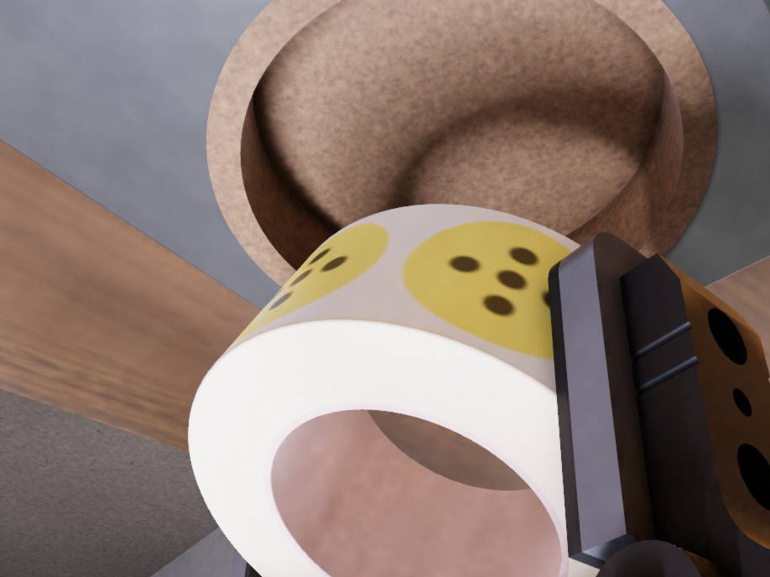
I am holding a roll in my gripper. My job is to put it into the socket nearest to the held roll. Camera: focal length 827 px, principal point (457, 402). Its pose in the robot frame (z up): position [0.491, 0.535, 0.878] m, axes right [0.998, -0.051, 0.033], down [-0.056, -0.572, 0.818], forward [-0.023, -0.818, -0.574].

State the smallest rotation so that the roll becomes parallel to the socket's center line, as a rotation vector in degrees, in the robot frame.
[15, 19, 0]
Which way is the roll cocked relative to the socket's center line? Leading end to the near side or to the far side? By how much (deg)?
Far side, 15°
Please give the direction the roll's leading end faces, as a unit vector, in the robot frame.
[0.33, -0.25, -0.91]
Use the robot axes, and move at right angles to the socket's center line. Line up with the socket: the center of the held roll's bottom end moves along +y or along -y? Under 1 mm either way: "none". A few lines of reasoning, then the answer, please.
Move right ≈ 0.0 mm, along [1.00, 0.00, 0.00]
Move to the far side ≈ -14.9 mm, along [0.00, -1.00, 0.00]
y: 0.0 × 0.0 + -14.9 × -1.0 = 14.9 mm
So: +y
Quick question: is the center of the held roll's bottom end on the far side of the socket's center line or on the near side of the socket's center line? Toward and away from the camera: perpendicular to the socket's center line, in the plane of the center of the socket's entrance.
Far side
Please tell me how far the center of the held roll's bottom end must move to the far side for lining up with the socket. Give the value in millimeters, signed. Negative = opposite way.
-14.9
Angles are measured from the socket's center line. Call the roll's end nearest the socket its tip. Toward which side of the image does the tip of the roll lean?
Right
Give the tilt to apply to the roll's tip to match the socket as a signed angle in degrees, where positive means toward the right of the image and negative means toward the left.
-19°
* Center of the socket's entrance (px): (462, 186)
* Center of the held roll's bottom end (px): (474, 396)
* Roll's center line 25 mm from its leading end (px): (417, 515)
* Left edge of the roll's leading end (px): (287, 365)
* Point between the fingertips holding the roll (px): (443, 411)
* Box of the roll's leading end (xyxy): [283, 202, 690, 540]
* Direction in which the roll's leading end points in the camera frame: [0.31, -0.62, 0.72]
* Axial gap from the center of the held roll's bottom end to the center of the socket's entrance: 30.0 mm
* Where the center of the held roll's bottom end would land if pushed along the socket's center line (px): (466, 254)
